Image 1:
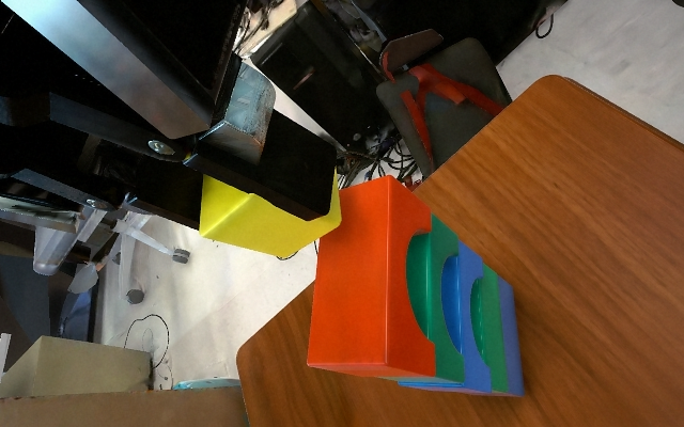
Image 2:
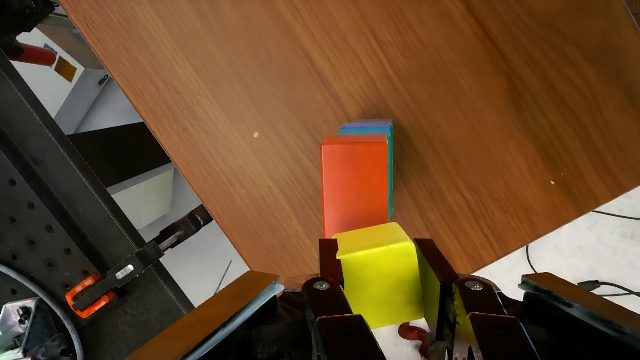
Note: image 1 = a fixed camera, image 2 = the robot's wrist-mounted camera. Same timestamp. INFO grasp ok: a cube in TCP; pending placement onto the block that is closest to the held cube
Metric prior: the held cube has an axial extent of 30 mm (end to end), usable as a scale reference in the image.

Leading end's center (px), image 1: (309, 203)
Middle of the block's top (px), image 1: (349, 266)
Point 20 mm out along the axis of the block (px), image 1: (307, 245)
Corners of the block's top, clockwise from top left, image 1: (321, 193), (390, 172), (387, 366), (304, 366)
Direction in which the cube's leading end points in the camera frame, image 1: [0.73, 0.27, 0.63]
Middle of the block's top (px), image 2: (354, 209)
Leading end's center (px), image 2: (369, 260)
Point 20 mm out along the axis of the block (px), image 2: (352, 224)
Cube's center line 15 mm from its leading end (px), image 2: (375, 273)
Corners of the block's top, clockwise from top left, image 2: (319, 142), (388, 141), (388, 273), (324, 272)
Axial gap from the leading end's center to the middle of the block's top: 14 mm
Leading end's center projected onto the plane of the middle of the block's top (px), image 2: (370, 247)
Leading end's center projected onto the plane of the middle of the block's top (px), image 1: (336, 219)

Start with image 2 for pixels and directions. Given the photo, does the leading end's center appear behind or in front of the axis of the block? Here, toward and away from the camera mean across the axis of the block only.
Behind

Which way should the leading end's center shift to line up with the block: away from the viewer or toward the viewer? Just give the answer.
Toward

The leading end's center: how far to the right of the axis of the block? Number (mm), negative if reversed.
9

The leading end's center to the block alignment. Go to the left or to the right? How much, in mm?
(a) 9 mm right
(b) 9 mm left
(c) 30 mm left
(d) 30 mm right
b

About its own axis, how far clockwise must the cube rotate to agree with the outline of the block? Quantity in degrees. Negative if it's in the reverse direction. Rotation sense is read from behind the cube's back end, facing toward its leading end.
9

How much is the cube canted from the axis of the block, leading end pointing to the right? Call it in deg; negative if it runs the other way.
-9

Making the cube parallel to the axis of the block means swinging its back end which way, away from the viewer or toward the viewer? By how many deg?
6° away

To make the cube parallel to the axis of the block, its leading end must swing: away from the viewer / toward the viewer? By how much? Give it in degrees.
6° toward
